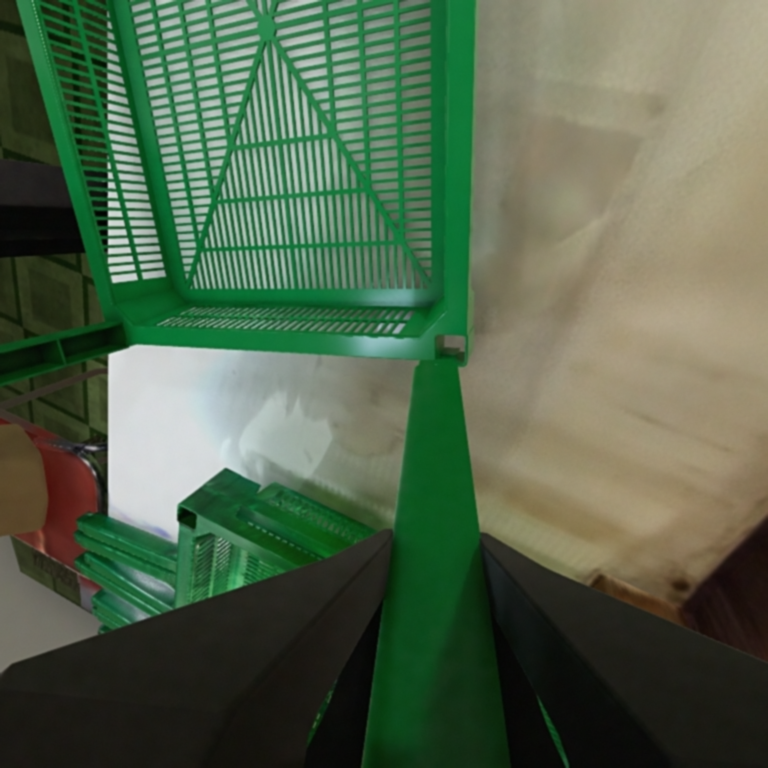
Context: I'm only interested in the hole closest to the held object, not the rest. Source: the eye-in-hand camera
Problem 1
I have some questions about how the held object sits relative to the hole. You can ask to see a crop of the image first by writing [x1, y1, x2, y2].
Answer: [380, 310, 500, 430]
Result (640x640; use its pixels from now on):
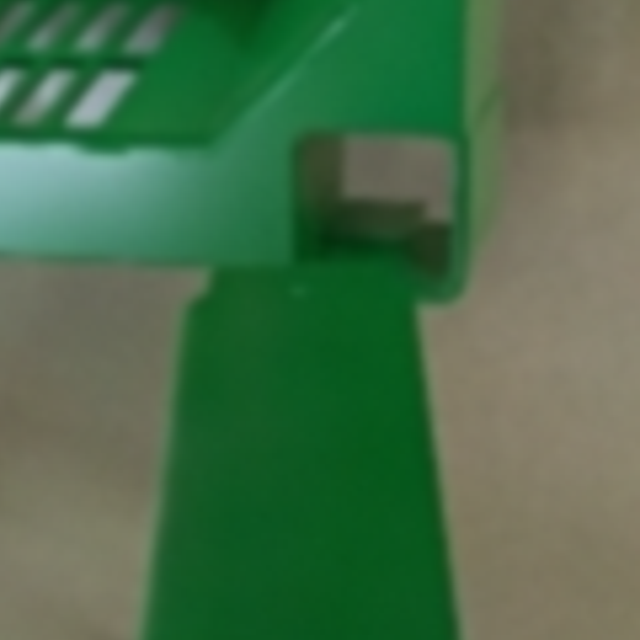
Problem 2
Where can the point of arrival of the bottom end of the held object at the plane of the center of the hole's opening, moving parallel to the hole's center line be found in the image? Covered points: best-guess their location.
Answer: (370, 235)
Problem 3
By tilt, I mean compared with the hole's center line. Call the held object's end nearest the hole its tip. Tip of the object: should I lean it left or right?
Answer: Right.
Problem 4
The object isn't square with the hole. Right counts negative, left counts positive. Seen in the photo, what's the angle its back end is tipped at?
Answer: -12°
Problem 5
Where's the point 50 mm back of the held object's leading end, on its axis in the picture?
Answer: (297, 628)
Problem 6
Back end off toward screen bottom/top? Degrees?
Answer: Toward screen bottom, 3°
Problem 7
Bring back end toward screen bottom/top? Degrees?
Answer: Toward screen top, 3°
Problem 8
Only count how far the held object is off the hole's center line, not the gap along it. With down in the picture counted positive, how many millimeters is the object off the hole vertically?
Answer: 2 mm
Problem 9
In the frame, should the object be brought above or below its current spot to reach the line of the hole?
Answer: Above
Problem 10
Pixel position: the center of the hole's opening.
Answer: (373, 212)
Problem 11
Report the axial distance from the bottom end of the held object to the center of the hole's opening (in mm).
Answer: 35 mm
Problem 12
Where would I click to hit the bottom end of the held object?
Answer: (297, 345)
